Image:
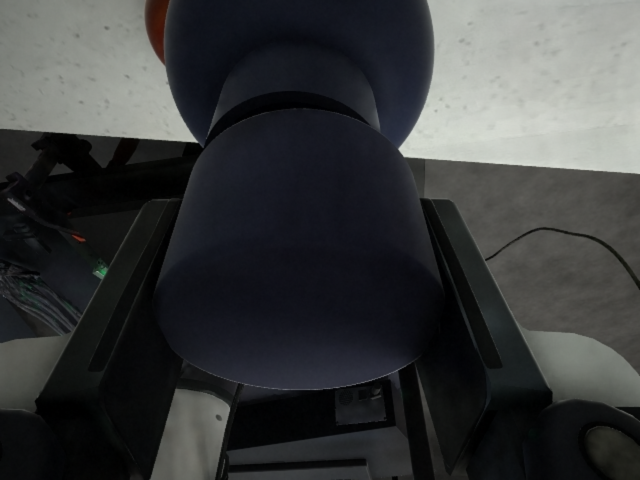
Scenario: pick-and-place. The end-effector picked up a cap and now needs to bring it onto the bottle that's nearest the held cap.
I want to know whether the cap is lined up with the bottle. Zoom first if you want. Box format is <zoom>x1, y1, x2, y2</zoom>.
<zoom>90, 40, 450, 400</zoom>
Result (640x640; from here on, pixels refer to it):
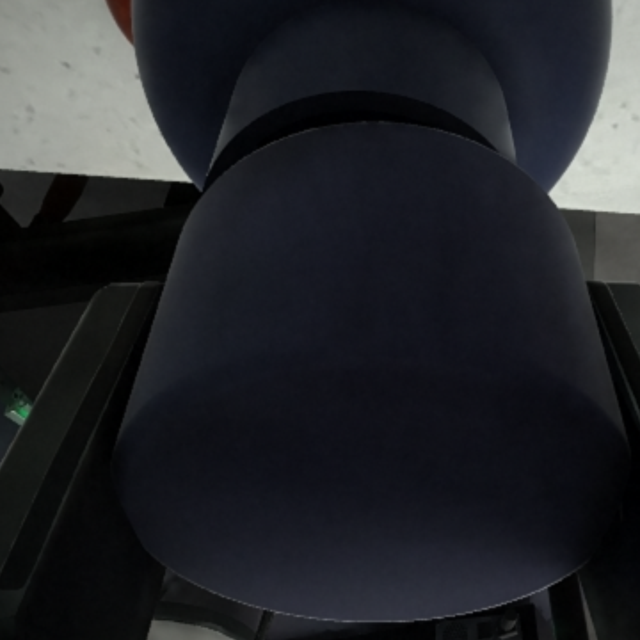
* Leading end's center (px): [379, 296]
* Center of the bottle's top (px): [364, 243]
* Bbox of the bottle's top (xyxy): [198, 91, 528, 353]
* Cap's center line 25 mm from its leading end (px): [375, 497]
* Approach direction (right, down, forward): [-0.01, -0.73, 0.68]
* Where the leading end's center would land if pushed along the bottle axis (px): [380, 255]
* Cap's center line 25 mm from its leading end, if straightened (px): [373, 496]
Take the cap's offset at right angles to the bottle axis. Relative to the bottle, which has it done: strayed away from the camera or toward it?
away
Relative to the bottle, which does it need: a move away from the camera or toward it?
toward
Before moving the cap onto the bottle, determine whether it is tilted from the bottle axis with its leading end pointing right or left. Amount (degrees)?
Left, 1°
